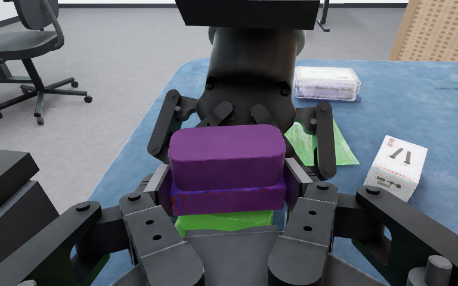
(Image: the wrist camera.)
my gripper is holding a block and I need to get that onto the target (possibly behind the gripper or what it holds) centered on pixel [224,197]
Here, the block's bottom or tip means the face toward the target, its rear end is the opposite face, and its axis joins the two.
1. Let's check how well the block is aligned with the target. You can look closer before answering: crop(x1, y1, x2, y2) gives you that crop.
crop(140, 60, 340, 260)
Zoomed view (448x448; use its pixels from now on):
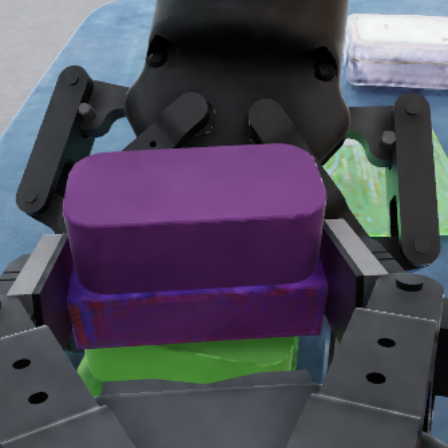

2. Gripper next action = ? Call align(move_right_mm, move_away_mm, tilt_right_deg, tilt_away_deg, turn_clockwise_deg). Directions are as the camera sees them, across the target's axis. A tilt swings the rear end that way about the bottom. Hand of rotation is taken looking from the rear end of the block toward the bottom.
align(-2.5, -1.6, 1, 1, 16)

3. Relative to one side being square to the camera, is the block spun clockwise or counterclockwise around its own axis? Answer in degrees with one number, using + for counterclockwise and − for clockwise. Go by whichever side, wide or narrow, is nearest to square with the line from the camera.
1.0
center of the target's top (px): x=189, y=308
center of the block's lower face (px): x=197, y=297
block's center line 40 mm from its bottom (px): x=193, y=185
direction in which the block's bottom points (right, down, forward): [0.02, 0.79, 0.62]
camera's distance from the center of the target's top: 16.9 cm
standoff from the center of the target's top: 0.28 cm
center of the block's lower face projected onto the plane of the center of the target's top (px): x=197, y=304
